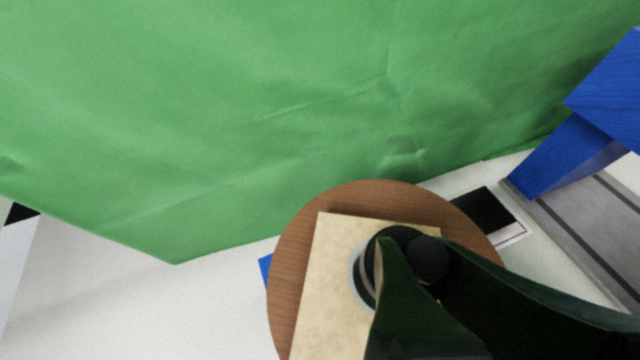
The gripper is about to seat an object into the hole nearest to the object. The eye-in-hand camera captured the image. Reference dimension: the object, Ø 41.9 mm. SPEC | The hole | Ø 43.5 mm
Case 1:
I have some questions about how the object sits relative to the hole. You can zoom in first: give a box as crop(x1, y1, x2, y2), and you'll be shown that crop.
crop(330, 200, 470, 340)
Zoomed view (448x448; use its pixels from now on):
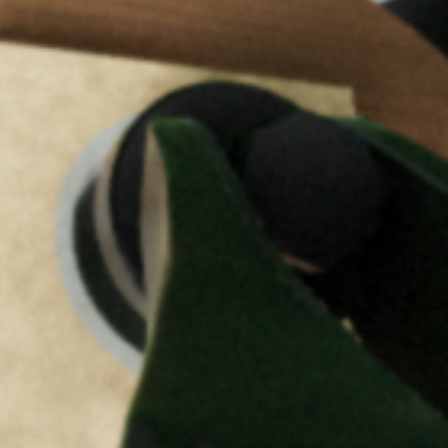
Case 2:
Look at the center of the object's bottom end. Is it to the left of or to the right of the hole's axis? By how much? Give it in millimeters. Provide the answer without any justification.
Right, 2.7 mm
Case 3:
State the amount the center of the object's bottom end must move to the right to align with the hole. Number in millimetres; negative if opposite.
-2.7
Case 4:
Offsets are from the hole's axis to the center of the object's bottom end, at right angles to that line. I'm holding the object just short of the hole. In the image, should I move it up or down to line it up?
down
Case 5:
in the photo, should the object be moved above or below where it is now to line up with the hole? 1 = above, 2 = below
2
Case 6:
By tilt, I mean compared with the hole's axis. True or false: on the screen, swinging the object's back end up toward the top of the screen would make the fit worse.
False
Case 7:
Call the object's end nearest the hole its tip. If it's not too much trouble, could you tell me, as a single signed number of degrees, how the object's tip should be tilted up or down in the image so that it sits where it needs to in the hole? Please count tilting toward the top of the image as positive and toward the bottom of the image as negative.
-7°
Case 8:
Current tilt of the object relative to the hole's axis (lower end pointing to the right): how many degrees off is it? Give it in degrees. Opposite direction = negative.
-6
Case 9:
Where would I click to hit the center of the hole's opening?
(191, 238)
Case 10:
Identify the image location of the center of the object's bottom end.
(211, 218)
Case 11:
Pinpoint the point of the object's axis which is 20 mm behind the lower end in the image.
(250, 205)
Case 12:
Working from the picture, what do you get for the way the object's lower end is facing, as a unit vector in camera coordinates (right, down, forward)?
[-0.02, 0.44, 0.90]
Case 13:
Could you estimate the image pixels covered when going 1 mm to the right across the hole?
5.5
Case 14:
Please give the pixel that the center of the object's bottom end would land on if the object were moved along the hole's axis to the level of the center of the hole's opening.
(204, 227)
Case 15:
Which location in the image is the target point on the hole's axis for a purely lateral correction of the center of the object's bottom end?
(197, 230)
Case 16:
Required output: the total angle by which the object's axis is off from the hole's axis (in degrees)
9 deg
